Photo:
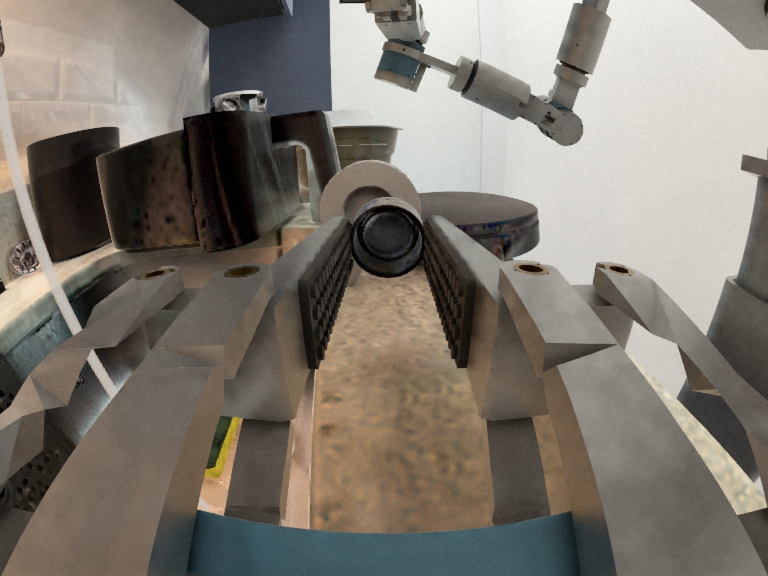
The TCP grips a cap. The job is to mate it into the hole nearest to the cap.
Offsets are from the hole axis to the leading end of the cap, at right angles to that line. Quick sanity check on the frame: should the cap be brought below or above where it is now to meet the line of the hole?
Below

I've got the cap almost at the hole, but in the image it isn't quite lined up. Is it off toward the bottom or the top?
top

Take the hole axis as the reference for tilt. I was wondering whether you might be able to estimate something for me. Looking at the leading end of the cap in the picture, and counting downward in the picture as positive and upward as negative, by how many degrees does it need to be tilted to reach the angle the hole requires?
+4°

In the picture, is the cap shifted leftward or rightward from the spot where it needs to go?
It's shifted rightward.

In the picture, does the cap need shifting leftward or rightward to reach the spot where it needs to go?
It needs shifting leftward.

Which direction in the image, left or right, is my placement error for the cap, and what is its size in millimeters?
Right, 9.8 mm
